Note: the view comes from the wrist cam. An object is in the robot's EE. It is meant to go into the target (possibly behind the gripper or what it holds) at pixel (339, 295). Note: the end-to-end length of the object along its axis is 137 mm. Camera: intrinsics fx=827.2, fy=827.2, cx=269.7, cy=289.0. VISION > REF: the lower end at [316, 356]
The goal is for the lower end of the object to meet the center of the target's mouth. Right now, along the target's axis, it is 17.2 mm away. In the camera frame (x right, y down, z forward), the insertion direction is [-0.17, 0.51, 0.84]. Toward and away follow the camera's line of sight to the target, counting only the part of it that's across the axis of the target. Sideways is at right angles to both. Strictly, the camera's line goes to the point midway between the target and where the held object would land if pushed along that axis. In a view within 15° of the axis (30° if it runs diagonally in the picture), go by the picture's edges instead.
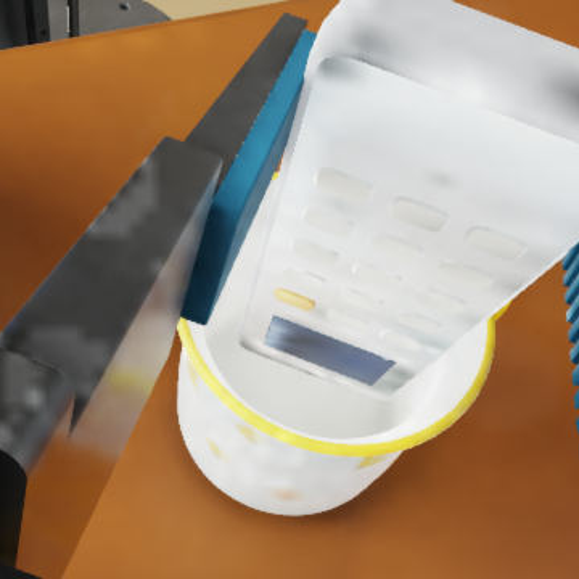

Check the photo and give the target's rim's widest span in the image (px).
312

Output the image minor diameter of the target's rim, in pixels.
259

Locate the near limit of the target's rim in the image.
[277, 425]

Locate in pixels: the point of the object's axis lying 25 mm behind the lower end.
[333, 331]

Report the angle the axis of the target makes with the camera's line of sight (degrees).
33.9

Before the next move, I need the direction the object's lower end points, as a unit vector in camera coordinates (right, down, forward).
[-0.11, 0.33, 0.94]

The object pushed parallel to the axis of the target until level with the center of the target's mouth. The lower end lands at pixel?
[303, 383]

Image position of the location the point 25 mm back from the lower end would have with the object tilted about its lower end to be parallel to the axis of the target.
[338, 312]

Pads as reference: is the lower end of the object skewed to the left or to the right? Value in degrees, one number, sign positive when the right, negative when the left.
0.5

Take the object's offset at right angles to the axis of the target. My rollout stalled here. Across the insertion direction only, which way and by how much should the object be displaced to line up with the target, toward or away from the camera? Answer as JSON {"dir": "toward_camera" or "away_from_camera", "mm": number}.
{"dir": "away_from_camera", "mm": 33}

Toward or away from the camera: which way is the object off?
Toward the camera

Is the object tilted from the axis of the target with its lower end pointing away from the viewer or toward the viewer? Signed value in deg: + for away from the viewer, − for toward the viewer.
12.4

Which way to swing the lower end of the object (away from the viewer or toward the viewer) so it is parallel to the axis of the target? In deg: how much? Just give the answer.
12.4 degrees toward
